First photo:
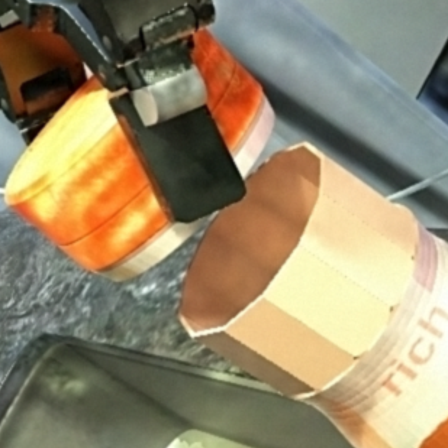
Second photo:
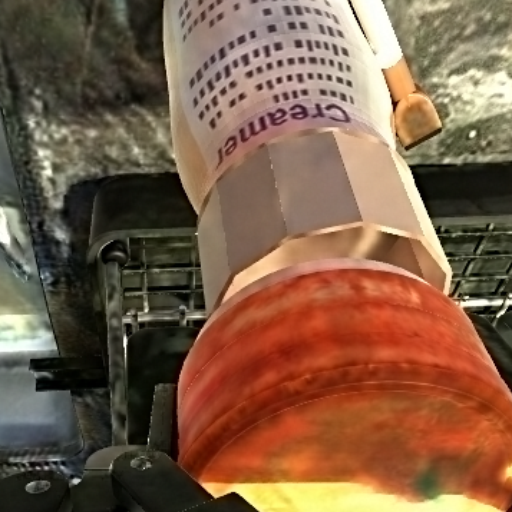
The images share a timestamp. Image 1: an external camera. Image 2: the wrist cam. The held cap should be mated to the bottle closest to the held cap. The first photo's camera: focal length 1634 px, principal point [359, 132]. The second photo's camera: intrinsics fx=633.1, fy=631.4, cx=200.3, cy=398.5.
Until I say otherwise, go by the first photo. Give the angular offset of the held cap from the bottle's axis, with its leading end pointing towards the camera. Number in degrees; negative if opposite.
+6

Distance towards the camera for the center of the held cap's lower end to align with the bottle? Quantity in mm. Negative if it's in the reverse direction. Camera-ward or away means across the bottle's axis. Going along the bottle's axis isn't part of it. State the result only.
+6.5

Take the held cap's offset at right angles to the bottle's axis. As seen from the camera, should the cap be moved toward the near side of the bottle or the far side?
near

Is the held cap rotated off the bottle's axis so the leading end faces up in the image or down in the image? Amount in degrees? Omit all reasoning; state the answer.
Down, 9°

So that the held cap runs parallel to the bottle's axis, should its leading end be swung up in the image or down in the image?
Up

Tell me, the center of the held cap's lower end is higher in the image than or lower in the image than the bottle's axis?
Higher
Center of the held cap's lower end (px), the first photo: [191, 192]
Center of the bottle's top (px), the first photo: [250, 237]
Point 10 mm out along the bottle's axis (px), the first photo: [222, 218]
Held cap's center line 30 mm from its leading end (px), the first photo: [114, 121]
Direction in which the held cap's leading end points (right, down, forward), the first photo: [0.68, 0.67, 0.29]
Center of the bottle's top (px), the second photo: [327, 316]
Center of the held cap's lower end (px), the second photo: [320, 371]
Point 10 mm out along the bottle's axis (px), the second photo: [335, 345]
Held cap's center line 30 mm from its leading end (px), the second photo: [342, 468]
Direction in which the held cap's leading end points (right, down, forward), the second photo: [-0.02, -0.72, 0.69]
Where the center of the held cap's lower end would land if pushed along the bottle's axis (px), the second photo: [306, 311]
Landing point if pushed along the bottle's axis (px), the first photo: [245, 228]
